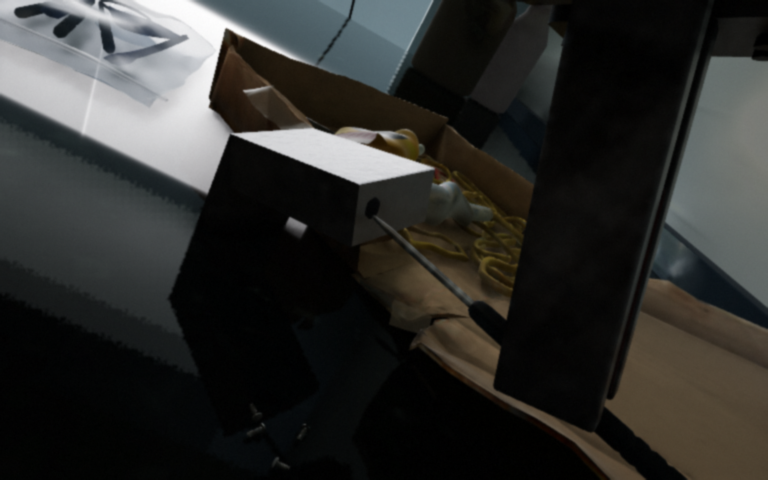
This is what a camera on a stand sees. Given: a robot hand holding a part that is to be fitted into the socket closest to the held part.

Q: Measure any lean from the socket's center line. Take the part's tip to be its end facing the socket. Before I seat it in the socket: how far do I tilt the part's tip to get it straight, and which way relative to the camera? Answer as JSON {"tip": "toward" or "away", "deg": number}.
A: {"tip": "away", "deg": 5}

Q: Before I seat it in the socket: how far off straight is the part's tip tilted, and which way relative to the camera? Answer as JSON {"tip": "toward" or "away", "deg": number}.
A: {"tip": "toward", "deg": 5}

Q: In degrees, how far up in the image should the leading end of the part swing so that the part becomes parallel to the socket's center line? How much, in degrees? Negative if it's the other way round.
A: -16

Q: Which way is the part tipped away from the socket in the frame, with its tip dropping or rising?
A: rising

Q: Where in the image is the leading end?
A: (373, 216)

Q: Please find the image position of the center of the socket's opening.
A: (372, 208)

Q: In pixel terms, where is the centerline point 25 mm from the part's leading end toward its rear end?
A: (449, 284)

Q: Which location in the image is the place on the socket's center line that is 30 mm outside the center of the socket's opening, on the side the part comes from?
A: (482, 254)

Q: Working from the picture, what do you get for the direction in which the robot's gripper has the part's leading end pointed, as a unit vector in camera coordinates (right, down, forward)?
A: [-0.66, -0.61, 0.43]

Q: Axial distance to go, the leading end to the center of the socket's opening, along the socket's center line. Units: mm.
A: 1.0 mm

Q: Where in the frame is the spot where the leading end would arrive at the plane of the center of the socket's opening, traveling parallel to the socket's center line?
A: (370, 215)

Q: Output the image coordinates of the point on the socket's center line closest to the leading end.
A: (375, 209)

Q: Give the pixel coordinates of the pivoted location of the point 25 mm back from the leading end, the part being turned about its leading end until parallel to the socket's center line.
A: (462, 255)
